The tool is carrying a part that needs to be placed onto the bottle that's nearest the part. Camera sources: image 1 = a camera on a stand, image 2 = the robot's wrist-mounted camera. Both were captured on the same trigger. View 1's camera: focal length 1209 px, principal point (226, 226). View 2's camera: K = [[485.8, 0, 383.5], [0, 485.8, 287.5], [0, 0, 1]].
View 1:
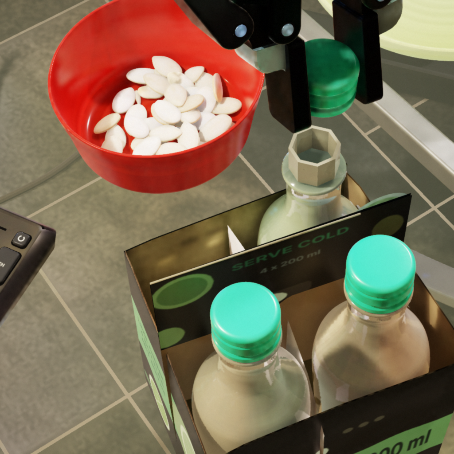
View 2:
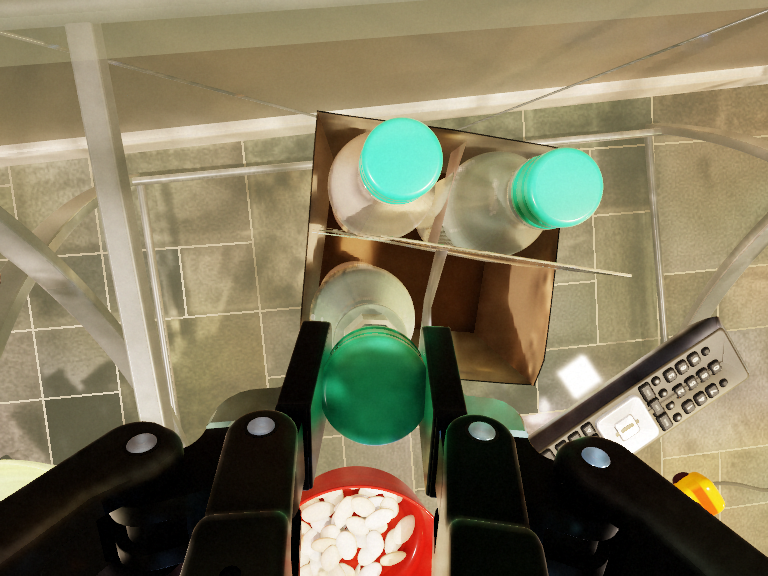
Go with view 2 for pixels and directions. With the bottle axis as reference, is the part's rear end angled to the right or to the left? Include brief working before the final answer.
Leading end at (375, 374)
10 mm back along its center line: (375, 384)
If it were straight, that would be at (378, 385)
The difference has a component of 3.4 px to the left
At about 4.17 px/mm, that's 3.4 / 4.17 = 0.8 mm
Its rear end leans asin(0.8 / 10) = 5° that way, so its leading end points to the right
=> Left

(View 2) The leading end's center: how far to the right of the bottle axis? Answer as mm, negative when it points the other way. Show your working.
Leading end at (375, 374), bottle at (374, 349)
Gap along the axis ≈ 31.5 mm
Pushed straight on, it lands at (367, 348)
Its miss has a component of 6.5 px to the left
Scale that way ≈ 3.08 px/mm
Offset = 6.5 / 3.08 = 2.1 mm
=> -2.1

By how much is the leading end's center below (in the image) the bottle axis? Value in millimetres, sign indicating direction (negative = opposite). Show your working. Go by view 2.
Leading end at (375, 374), bottle at (374, 349)
Gap along the axis ≈ 31.5 mm
Pushed straight on, it lands at (367, 348)
Its miss has a component of 1.0 px toward the top of the picture
Scale that way ≈ 3.04 px/mm
Offset = 1.0 / 3.04 = 0.3 mm
=> -0.3
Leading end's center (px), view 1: (321, 92)
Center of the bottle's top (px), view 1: (314, 145)
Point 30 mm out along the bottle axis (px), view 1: (315, 96)
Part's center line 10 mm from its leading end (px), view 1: (323, 74)
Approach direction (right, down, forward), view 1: [0.05, 0.56, 0.83]
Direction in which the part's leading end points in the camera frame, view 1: [-0.03, 0.58, 0.81]
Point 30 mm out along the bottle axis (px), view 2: (382, 373)
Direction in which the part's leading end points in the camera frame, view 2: [-0.02, -0.08, 1.00]
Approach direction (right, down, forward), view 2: [-0.10, -0.09, 0.99]
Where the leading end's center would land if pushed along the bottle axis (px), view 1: (319, 143)
